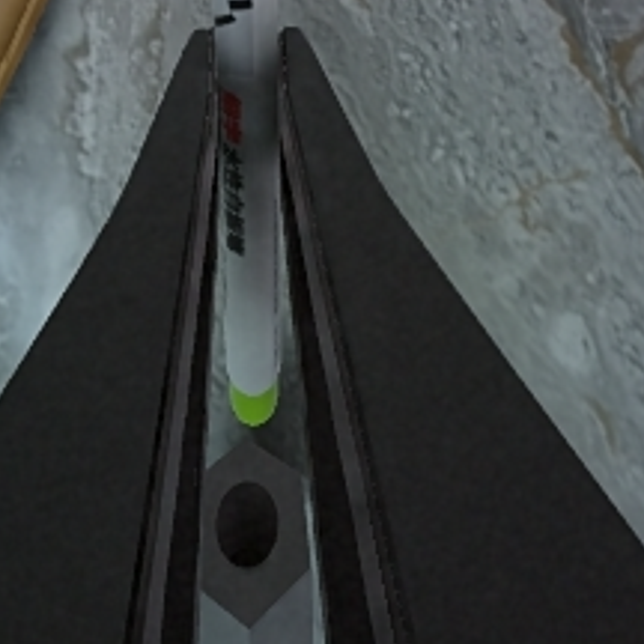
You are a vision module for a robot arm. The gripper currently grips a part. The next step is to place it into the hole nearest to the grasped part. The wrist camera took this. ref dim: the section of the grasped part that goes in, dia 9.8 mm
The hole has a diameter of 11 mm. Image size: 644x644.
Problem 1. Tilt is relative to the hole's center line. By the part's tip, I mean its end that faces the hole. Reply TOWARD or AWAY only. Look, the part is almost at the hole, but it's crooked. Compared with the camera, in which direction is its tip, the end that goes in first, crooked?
AWAY
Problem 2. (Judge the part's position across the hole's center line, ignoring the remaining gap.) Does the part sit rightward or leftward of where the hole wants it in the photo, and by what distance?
Rightward, 1.5 mm
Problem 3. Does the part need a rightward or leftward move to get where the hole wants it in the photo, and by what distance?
Leftward, 1.5 mm
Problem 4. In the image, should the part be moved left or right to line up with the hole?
Left
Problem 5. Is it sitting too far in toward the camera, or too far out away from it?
Too far out away from it
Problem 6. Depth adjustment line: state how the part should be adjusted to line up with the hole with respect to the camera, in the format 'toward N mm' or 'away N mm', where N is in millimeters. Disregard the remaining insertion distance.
toward 2.7 mm
